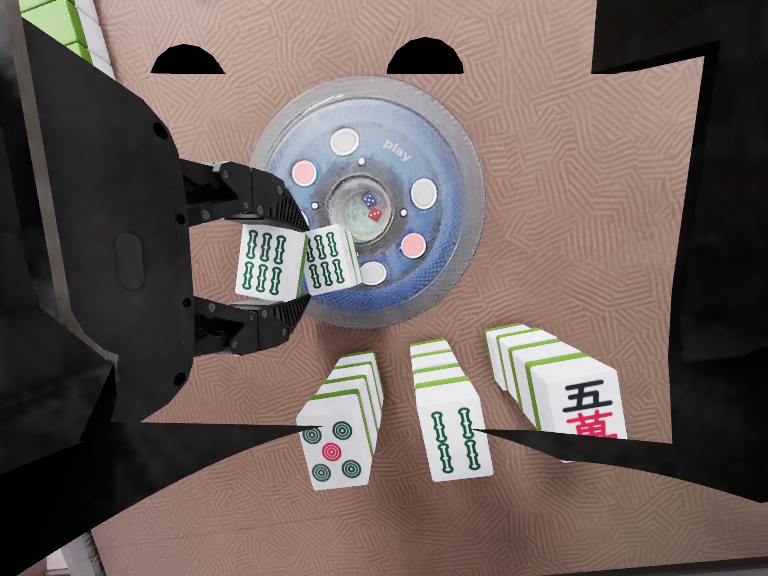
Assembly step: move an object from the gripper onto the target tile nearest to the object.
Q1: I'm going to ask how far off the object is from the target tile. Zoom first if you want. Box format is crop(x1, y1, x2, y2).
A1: crop(170, 190, 400, 420)
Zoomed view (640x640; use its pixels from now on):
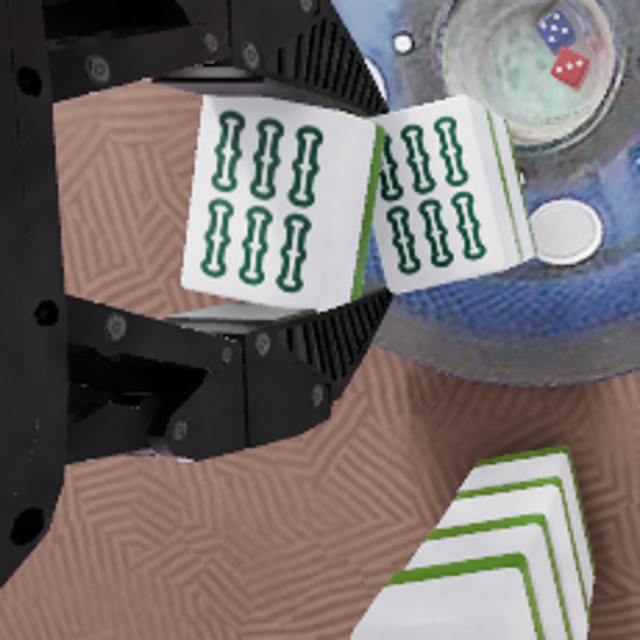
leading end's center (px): [312, 203]
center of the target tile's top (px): [426, 196]
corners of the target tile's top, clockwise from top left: [344, 122], [467, 92], [508, 270], [387, 296]
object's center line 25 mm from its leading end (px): [260, 202]
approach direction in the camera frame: [0.08, -0.10, 0.99]
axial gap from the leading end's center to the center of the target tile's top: 3.0 mm
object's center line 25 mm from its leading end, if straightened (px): [258, 202]
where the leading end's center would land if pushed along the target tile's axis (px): [318, 203]

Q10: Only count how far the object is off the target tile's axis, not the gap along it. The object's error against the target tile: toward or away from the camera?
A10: Away

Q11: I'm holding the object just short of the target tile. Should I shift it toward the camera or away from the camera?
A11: I should shift it toward the camera.

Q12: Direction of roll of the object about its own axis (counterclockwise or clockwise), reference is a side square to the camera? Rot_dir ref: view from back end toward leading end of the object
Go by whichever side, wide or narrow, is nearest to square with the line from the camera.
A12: clockwise

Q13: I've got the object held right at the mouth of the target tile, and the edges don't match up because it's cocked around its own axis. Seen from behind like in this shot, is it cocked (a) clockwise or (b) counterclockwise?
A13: a

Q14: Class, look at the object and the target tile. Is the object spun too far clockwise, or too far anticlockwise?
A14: clockwise

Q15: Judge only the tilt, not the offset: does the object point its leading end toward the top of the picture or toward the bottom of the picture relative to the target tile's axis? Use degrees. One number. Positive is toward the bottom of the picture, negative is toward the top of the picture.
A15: 0.1

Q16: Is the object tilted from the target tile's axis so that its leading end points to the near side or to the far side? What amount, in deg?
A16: far side, 1.3°

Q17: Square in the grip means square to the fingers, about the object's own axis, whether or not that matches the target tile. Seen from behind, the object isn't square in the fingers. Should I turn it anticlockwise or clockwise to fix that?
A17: anticlockwise

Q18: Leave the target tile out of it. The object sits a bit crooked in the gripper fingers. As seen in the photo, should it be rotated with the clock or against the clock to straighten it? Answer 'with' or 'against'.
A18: against

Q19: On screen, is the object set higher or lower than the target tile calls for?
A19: lower
